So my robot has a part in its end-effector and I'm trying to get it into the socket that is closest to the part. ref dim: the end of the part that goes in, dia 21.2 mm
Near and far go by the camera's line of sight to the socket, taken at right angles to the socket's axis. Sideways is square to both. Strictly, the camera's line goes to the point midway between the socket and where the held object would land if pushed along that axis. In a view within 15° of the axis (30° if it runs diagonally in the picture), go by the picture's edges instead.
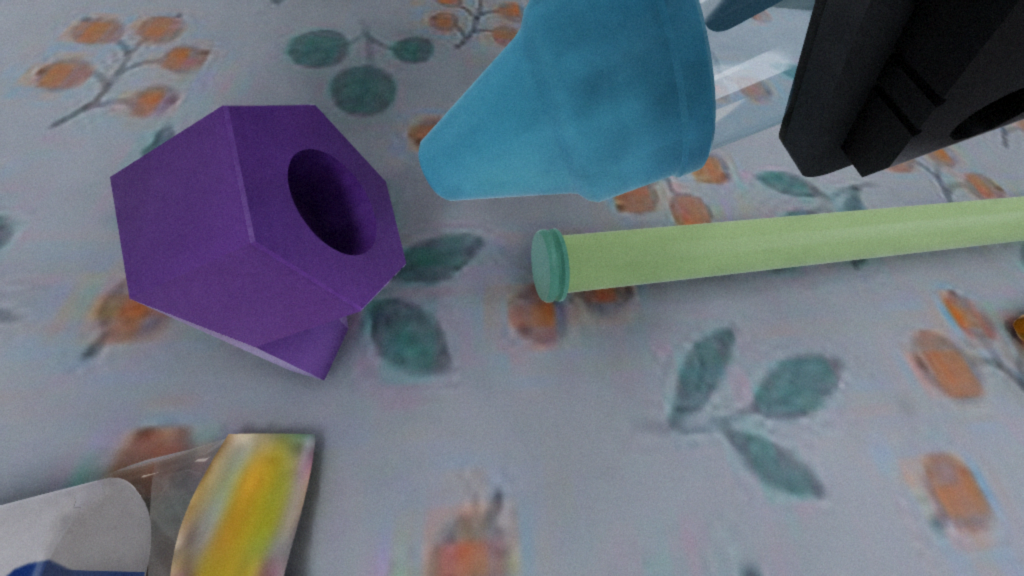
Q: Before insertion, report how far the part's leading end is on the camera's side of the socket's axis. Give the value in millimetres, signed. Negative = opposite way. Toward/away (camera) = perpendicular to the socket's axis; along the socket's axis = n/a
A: 1.5

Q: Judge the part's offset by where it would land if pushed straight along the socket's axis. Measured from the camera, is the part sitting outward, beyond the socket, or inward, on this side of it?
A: Inward

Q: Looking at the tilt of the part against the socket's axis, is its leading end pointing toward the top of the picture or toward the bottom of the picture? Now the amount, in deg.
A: Down, 1°

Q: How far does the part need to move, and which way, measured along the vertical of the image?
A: 2.1 mm toward the top

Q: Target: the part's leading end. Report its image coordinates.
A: (434, 172)

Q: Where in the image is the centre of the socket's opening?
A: (338, 203)

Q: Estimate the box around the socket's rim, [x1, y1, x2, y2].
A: [287, 149, 376, 255]

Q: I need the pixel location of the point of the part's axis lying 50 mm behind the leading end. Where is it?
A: (726, 36)

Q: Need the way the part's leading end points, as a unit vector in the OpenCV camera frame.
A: [-0.91, 0.30, 0.29]

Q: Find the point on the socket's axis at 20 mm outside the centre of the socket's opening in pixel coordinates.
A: (420, 165)

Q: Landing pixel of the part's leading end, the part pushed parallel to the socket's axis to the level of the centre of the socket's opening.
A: (339, 214)
